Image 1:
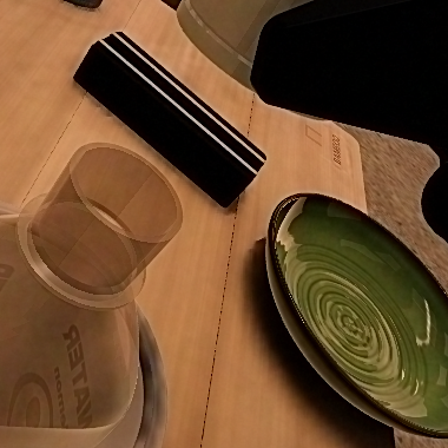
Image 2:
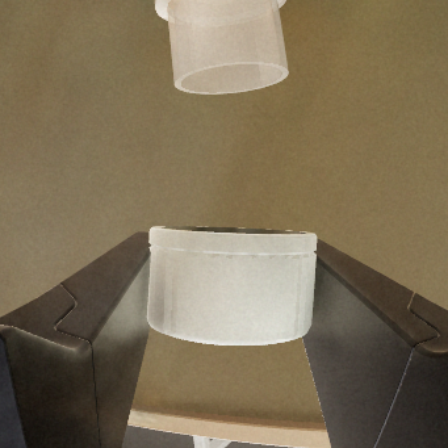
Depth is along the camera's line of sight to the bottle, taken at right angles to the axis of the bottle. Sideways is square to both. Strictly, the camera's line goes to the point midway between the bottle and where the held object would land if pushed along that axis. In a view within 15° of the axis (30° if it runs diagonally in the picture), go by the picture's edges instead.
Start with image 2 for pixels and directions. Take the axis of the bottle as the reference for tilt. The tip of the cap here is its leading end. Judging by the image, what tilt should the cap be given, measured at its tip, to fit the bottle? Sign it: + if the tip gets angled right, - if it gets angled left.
-7°

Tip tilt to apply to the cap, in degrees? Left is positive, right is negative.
+7°

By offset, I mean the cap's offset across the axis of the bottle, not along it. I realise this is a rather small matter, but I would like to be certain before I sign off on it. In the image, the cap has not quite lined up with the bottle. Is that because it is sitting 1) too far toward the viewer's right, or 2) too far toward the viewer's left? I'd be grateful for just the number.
2

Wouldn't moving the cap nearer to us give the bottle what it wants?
No

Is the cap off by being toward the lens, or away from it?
Toward the lens, 8.0 mm.
